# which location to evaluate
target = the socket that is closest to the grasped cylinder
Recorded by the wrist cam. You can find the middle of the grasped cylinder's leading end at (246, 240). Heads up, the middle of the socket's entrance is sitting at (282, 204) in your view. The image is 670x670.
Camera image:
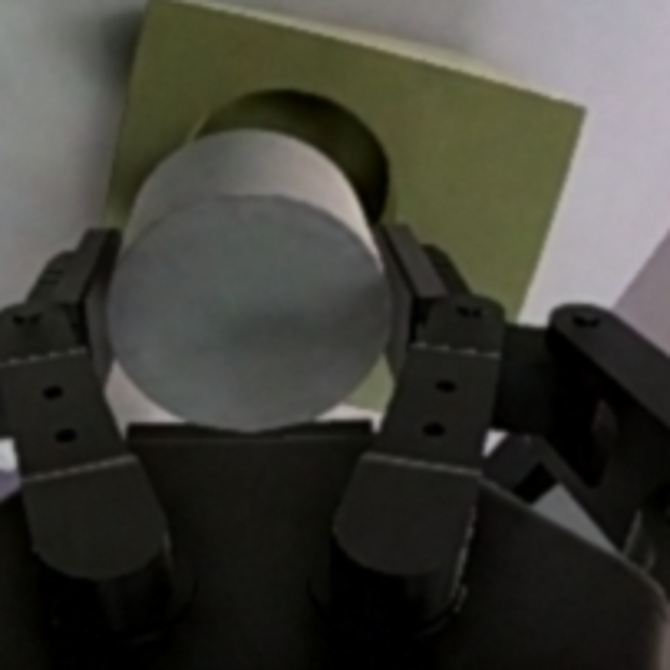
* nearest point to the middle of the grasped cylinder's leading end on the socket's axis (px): (280, 211)
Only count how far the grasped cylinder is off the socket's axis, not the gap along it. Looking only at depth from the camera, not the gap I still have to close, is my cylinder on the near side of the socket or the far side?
It's on the far side.
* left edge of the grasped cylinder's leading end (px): (131, 214)
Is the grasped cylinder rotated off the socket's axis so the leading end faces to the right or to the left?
left
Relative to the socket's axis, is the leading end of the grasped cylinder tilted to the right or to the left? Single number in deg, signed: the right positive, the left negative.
-8
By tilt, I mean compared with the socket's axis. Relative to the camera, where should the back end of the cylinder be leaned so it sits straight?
Toward the camera
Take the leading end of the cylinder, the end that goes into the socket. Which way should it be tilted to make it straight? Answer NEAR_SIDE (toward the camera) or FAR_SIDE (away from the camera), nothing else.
FAR_SIDE
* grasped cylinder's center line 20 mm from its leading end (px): (247, 282)
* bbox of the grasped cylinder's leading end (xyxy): [130, 128, 361, 337]
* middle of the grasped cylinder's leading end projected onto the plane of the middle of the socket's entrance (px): (249, 231)
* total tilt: 11 deg
